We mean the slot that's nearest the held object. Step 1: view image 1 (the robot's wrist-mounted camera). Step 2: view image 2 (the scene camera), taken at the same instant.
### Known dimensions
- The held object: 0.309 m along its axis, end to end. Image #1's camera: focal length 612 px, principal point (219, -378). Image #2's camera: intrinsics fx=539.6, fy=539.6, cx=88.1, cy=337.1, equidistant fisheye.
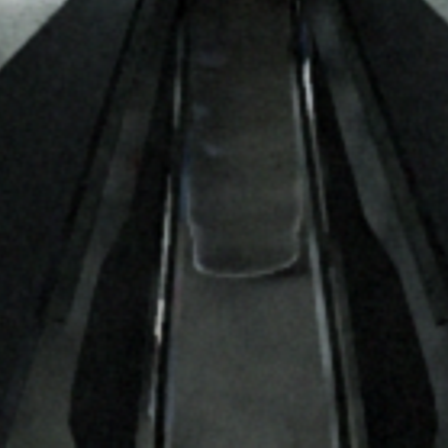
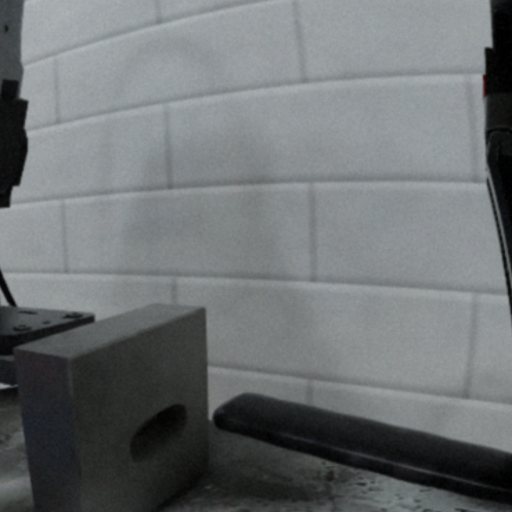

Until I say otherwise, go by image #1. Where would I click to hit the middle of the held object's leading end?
(246, 260)
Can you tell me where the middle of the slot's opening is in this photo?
(284, 240)
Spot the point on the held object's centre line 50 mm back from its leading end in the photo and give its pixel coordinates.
(241, 113)
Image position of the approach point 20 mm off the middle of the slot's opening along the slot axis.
(287, 201)
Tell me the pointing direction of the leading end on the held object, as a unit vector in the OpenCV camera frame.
[0.03, 0.91, 0.41]
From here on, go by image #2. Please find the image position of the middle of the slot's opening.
(160, 431)
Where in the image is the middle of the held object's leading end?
(225, 407)
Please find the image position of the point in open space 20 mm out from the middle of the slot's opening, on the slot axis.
(226, 447)
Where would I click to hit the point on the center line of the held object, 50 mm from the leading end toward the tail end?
(414, 454)
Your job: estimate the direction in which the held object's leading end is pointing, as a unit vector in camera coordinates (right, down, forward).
[-0.75, -0.17, 0.64]
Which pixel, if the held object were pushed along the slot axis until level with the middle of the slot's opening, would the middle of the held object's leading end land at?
(178, 397)
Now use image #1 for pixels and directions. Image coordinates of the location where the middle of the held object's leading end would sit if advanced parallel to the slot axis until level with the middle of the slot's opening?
(245, 287)
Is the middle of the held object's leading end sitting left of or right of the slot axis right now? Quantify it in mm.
left, 7.6 mm
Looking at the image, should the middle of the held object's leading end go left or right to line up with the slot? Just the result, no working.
right
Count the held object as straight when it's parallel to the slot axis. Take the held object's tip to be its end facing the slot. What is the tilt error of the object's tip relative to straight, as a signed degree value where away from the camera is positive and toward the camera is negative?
-4°
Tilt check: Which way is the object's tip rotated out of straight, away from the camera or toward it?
The tip is rotated 4° toward the camera.
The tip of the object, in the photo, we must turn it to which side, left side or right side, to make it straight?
left
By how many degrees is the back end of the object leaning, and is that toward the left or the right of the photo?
2°, toward the left.
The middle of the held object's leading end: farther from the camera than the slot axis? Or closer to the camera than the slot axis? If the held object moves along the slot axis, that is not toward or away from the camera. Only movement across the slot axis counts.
closer
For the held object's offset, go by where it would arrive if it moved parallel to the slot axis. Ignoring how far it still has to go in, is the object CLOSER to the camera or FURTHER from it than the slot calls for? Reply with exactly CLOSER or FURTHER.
CLOSER
